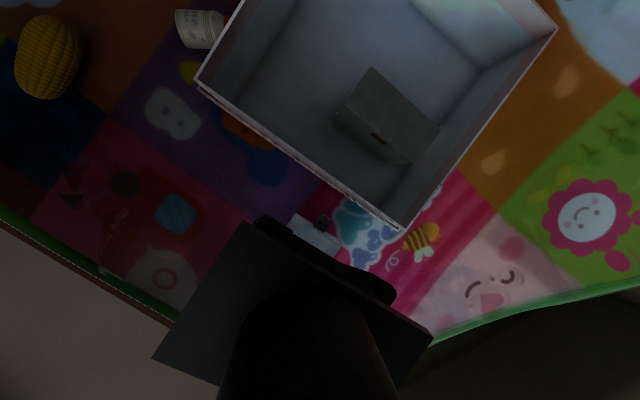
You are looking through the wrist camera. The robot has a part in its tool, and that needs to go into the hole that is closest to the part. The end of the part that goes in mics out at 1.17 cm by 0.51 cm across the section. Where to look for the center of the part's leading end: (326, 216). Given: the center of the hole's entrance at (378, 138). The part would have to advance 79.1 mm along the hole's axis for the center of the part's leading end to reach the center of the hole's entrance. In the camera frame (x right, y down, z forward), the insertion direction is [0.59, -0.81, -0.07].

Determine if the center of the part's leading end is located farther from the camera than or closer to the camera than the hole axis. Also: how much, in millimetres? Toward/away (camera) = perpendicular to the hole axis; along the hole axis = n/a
Can't tell exactly from this view: somewhere between 5 mm closer and 6 mm farther. I'd look again from closer, or from another side.
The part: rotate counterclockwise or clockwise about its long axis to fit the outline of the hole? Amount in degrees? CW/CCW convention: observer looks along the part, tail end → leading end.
Hard to tell from this view: somewhere between 19 degrees clockwise and 16 degrees counterclockwise. A closer look or another angle would help.
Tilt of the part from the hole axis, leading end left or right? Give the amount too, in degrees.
2 degrees left
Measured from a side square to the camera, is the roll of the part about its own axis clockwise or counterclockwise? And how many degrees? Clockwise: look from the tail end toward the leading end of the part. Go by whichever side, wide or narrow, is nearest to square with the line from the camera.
Hard to tell from this view: probably between 36 degrees clockwise and 1 degree clockwise. A closer look or another angle would help.
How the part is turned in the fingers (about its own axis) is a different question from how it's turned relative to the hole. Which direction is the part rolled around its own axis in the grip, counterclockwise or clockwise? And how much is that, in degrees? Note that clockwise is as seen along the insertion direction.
Hard to tell from this view: somewhere between 17 degrees clockwise and 18 degrees counterclockwise. I'd look again from closer, or from another side.
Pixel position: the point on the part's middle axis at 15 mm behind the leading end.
(316, 230)
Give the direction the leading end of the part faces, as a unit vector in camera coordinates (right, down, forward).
[0.56, -0.82, -0.08]
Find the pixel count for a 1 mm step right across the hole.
1.2
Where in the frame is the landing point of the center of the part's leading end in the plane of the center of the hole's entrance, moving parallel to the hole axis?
(381, 142)
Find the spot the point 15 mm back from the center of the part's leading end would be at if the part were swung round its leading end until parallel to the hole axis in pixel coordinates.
(316, 230)
